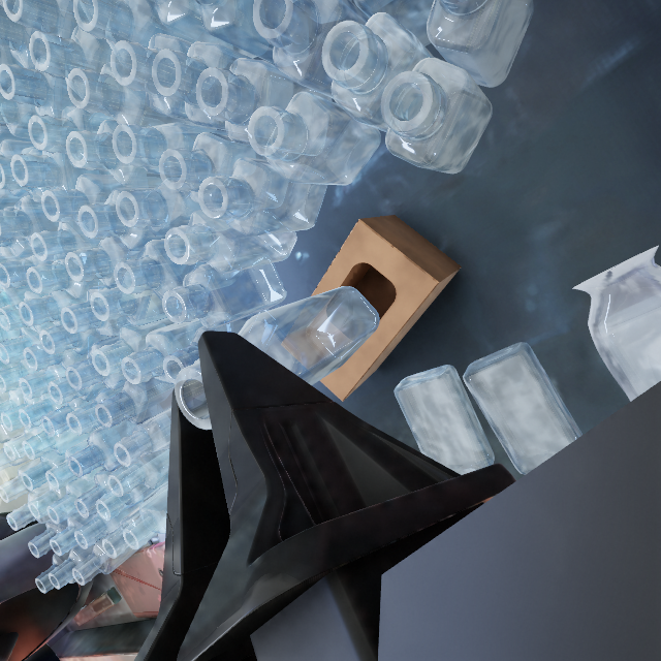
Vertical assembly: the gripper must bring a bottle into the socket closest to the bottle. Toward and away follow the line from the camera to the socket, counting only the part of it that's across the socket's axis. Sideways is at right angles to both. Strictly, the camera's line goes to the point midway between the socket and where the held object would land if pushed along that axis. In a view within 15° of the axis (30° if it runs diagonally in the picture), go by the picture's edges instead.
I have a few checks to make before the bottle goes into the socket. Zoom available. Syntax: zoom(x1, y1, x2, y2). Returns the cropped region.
zoom(80, 110, 460, 490)
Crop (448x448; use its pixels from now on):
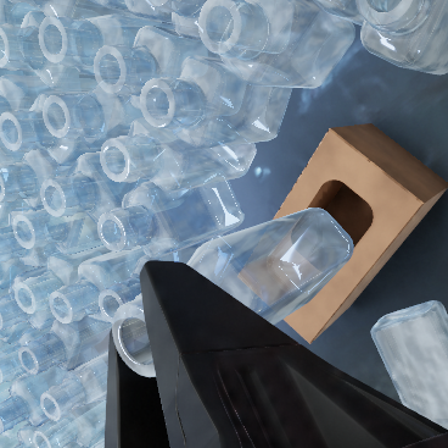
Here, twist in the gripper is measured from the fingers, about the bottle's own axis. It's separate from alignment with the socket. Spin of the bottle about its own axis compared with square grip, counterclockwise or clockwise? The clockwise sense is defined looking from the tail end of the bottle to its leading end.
Clockwise
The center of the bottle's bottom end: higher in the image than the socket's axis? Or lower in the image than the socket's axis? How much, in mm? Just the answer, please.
Lower, 5.5 mm
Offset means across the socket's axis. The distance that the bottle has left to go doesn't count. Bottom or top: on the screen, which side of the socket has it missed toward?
bottom
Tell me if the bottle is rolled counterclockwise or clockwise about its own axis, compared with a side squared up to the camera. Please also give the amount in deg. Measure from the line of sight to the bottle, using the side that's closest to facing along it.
Counterclockwise, 19 degrees
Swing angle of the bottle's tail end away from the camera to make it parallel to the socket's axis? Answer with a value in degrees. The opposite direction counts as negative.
-2
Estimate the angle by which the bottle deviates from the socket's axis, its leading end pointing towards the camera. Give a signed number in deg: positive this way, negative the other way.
2
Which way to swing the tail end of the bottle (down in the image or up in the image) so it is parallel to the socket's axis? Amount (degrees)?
Down, 2 degrees
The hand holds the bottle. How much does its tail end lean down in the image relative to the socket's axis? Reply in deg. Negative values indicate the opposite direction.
-2
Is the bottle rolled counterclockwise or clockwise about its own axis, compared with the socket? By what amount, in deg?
Clockwise, 6 degrees
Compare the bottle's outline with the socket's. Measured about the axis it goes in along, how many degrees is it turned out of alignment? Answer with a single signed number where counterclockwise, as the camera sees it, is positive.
-6 degrees
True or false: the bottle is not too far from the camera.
True
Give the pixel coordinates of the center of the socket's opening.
(330, 227)
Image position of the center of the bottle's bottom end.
(311, 254)
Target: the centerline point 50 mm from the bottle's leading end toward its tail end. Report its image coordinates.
(225, 298)
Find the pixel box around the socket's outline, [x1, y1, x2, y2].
[291, 180, 372, 272]
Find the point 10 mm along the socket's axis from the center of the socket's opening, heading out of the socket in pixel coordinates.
(319, 233)
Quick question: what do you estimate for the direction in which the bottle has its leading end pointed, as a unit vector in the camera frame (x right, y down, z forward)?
[0.51, -0.25, 0.83]
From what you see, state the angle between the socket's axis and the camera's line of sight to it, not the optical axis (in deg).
27 degrees
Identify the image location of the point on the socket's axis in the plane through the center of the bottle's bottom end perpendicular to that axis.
(300, 243)
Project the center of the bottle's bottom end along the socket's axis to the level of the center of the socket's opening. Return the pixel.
(340, 237)
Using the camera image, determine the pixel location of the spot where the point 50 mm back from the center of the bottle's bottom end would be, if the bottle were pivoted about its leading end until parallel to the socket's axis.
(231, 302)
